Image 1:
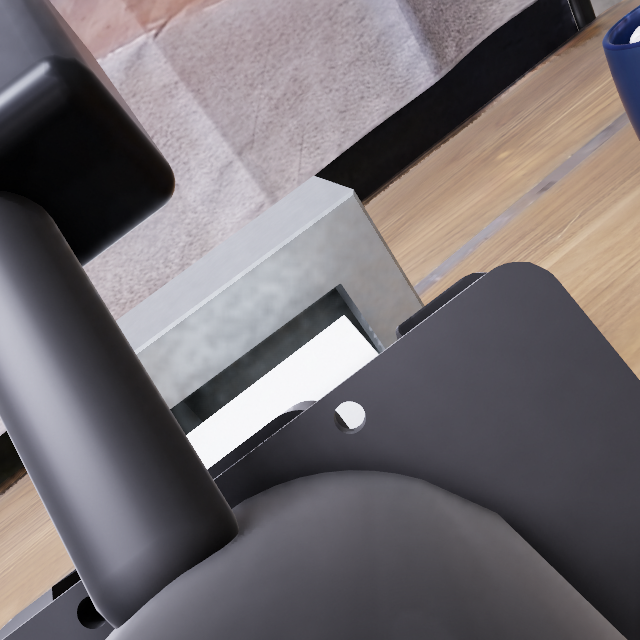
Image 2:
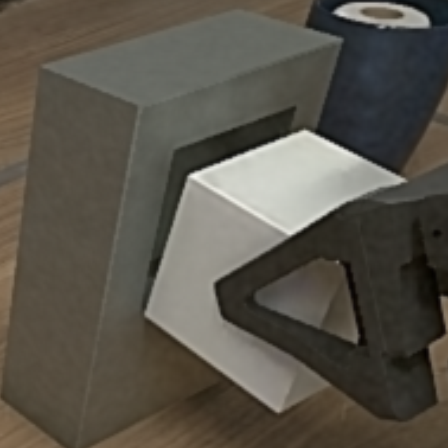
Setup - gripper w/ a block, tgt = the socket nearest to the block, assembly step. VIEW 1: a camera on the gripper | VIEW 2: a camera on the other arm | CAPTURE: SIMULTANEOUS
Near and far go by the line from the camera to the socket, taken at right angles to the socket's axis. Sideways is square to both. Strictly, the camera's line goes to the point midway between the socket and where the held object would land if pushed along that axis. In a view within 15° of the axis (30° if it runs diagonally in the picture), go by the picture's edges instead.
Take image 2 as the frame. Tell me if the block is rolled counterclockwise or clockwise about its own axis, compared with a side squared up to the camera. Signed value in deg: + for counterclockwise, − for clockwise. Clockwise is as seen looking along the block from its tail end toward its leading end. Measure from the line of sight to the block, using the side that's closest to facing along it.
35
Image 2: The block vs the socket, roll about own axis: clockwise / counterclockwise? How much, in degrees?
1° counterclockwise
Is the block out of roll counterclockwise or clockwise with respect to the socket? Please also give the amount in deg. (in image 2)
1° counterclockwise
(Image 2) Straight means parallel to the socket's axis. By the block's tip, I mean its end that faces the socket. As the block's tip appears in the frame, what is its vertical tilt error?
Tip tilted up
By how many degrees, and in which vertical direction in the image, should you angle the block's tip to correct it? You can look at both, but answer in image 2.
6° down
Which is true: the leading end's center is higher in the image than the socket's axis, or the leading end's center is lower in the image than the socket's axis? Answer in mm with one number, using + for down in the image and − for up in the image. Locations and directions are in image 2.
3.7
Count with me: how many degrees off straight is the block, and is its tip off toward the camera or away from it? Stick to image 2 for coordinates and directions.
2 degrees, toward the camera.
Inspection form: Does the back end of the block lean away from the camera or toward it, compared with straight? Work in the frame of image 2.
The back end leans 2° away from the camera.
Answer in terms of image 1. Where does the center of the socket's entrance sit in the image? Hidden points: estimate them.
(313, 421)
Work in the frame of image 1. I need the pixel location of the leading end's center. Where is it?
(317, 438)
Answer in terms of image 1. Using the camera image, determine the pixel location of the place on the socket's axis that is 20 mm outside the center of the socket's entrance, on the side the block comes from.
(329, 453)
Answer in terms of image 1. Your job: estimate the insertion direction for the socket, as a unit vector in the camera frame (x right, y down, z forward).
[-0.27, -0.32, 0.91]
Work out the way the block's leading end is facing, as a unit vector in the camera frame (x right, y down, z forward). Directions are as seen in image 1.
[-0.31, -0.40, 0.86]
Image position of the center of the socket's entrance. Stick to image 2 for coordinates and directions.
(216, 211)
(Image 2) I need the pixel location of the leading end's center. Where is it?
(222, 224)
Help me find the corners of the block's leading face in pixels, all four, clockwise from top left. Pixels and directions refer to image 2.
(187, 174), (305, 128), (251, 266), (143, 315)
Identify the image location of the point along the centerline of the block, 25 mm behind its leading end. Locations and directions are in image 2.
(275, 257)
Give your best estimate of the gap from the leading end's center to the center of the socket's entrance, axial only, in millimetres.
5.1
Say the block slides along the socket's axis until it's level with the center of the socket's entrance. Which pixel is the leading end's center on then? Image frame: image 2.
(211, 219)
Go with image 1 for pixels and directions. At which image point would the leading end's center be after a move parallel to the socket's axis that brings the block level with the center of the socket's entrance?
(313, 431)
